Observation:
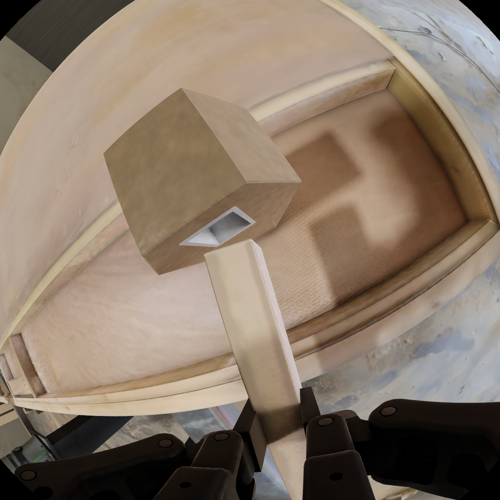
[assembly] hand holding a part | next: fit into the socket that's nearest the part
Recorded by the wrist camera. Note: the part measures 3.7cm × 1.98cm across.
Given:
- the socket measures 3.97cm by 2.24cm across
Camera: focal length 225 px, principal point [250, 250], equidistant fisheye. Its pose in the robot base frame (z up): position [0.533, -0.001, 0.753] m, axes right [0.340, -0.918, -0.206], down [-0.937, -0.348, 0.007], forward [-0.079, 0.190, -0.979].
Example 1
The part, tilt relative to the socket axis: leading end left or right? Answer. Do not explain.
Right

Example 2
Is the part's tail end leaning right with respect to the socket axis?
No

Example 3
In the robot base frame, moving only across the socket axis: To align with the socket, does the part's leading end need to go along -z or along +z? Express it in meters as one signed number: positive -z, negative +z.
0.0032

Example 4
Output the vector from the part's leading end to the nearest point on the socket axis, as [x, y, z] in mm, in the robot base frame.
[-1.0, 0.8, -3.2]

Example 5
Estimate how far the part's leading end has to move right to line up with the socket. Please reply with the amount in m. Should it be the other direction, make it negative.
-0.0005

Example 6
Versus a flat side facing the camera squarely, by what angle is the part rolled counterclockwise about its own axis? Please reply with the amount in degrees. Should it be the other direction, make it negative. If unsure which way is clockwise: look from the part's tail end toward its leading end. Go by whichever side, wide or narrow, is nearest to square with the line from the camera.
10

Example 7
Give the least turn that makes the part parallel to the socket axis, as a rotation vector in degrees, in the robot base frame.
[3, -2, 14]

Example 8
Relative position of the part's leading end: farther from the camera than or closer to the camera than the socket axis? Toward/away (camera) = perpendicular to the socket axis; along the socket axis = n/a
Closer

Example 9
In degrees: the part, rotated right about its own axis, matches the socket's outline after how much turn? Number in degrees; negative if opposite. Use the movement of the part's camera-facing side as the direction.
-4

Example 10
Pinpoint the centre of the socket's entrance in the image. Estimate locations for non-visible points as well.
[224, 231]

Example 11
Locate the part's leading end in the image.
[236, 250]

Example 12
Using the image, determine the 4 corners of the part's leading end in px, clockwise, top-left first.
[202, 253], [251, 237], [261, 247], [226, 258]

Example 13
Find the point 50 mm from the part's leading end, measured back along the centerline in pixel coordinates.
[267, 353]

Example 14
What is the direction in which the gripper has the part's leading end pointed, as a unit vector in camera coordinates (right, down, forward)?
[-0.28, -0.95, 0.12]

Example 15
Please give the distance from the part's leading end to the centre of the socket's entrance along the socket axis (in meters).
0.0113 m

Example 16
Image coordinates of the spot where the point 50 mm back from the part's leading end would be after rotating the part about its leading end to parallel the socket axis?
[291, 342]

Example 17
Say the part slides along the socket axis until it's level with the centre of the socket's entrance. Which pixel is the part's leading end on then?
[224, 229]
